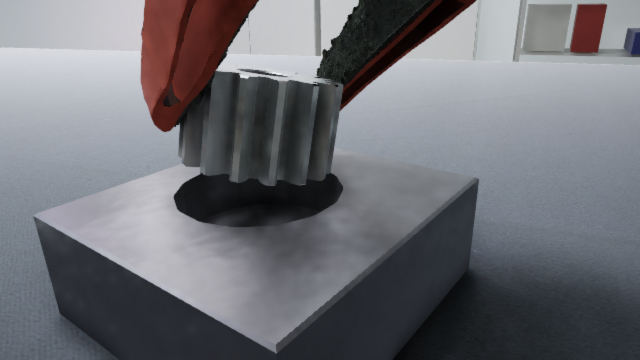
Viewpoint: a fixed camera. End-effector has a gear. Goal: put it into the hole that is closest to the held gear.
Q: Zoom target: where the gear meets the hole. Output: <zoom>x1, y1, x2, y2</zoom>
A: <zoom>160, 30, 440, 310</zoom>
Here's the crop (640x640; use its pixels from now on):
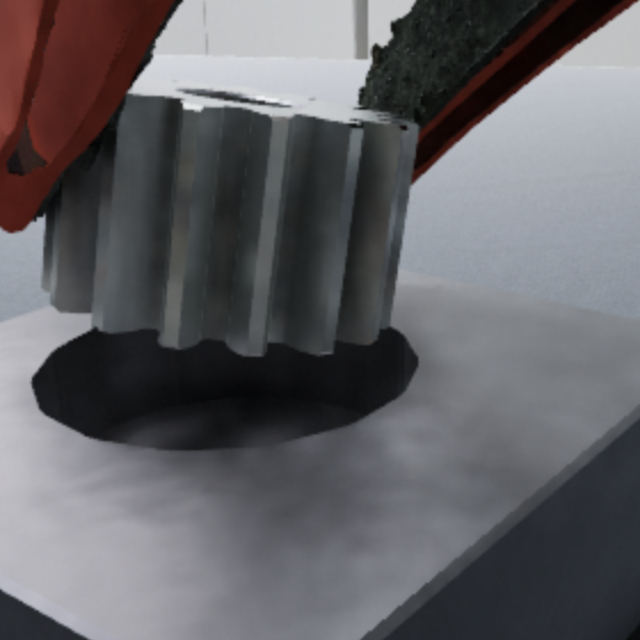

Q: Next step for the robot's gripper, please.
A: Tilt the gear's rear end 10 deg left and 5 deg to the near side, pivoting on its lower end. Shift the gear 4.9 mm to the near side. Then push it straight in.
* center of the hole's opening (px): (228, 362)
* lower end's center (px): (219, 304)
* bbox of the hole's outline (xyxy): [33, 299, 416, 449]
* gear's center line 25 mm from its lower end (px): (241, 99)
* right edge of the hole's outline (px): (415, 348)
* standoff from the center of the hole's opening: 5.9 mm
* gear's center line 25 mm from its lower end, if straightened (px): (204, 99)
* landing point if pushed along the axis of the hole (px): (222, 348)
